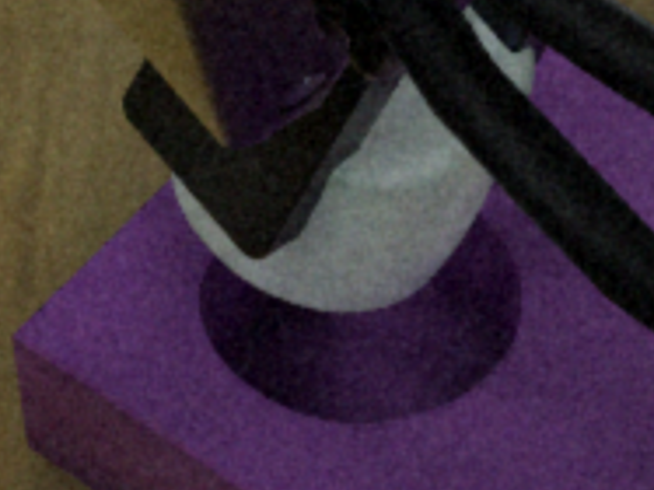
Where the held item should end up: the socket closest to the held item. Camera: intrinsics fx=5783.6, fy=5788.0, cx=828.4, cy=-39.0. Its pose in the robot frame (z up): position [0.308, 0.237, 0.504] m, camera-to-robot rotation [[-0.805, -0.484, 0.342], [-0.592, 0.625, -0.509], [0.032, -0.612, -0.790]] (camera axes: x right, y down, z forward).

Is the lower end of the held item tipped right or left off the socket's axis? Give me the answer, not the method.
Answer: left

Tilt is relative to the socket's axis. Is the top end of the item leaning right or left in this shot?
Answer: Right.

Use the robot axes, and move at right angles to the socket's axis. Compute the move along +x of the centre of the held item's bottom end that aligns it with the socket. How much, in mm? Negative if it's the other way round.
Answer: -9

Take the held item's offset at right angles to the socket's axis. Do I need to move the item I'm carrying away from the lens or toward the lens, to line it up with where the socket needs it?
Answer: I need to move it toward the lens.

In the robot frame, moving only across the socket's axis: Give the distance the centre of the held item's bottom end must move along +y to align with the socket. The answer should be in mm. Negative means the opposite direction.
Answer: 2

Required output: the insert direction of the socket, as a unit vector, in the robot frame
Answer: [0.00, 0.00, -1.00]

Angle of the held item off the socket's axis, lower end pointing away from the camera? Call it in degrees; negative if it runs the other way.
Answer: 5

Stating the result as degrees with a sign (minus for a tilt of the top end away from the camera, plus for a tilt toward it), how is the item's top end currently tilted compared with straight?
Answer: +5°

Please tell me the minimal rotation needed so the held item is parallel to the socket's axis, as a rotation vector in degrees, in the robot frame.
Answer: [-10, 18, 0]

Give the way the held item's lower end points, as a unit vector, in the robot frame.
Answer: [0.30, 0.17, -0.94]
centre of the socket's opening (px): (360, 300)
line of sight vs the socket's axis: 34 deg
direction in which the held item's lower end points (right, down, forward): [-0.38, 0.54, 0.76]
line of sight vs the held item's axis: 36 deg
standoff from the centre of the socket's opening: 6 mm
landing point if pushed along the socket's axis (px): (308, 242)
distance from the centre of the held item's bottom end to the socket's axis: 9 mm
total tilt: 20 deg
